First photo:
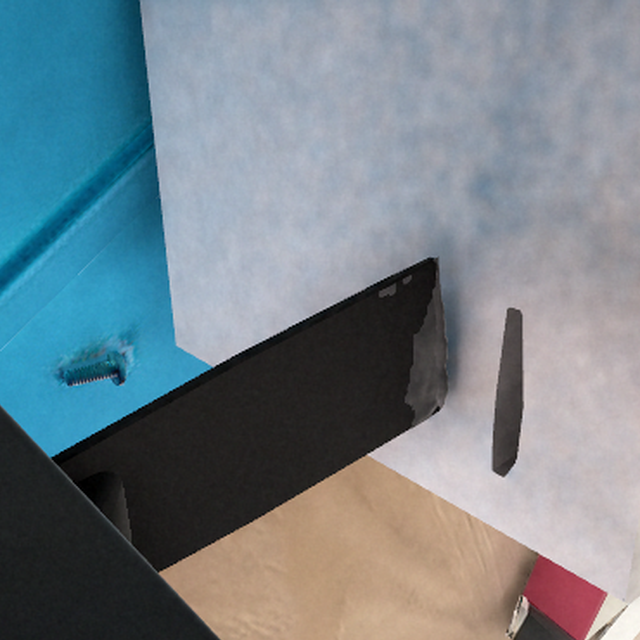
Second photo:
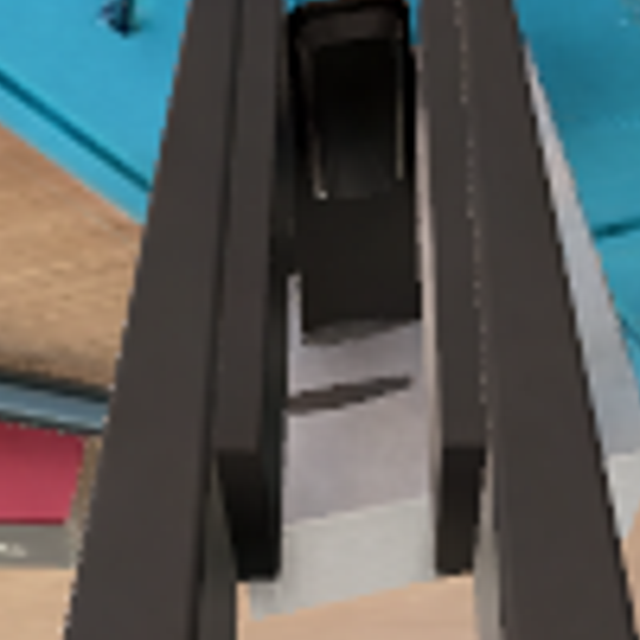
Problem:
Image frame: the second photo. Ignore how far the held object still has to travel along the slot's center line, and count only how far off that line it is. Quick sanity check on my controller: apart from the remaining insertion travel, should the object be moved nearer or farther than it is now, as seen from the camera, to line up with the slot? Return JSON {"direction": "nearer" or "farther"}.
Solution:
{"direction": "nearer"}

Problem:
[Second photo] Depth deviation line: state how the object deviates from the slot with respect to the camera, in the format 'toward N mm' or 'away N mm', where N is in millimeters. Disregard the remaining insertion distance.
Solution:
away 6.6 mm

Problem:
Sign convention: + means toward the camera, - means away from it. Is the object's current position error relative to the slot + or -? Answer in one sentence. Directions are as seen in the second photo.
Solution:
The error is -.

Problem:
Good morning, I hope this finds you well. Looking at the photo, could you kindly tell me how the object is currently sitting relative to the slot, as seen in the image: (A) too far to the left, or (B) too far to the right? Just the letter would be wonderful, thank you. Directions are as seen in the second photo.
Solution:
B

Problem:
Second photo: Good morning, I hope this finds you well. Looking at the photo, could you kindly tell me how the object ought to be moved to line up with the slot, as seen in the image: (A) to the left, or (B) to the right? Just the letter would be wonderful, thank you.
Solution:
A

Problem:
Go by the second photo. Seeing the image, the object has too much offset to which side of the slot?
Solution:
The right
